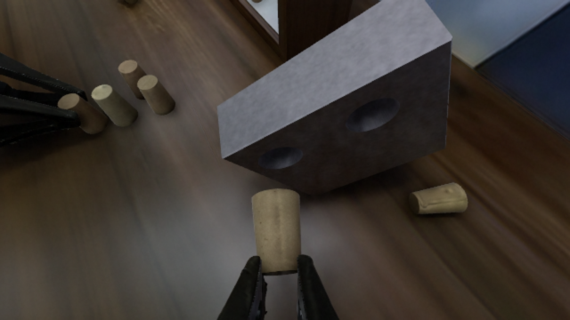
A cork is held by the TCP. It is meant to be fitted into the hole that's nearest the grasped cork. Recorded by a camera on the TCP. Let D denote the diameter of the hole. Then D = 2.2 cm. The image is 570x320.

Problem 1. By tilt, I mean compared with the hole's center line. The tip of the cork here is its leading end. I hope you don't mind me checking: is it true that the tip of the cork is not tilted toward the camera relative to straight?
Yes
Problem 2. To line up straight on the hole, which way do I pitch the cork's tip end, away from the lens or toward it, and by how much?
Toward the lens, 4°
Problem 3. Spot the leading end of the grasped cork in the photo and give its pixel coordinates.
[275, 197]
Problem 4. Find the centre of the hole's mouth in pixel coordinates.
[280, 158]
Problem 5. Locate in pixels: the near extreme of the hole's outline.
[278, 147]
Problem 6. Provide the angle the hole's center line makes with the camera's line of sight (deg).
63 degrees
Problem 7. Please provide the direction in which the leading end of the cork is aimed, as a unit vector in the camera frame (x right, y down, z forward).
[-0.08, -0.86, 0.50]
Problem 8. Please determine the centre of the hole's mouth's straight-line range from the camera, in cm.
11.8 cm
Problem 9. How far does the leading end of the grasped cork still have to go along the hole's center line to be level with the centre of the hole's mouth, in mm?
19.4 mm
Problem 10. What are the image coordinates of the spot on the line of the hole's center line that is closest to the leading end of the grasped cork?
[288, 196]
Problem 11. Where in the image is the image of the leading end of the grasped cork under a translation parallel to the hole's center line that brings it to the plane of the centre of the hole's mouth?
[268, 159]
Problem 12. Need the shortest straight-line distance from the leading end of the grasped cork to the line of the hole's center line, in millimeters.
6.1 mm
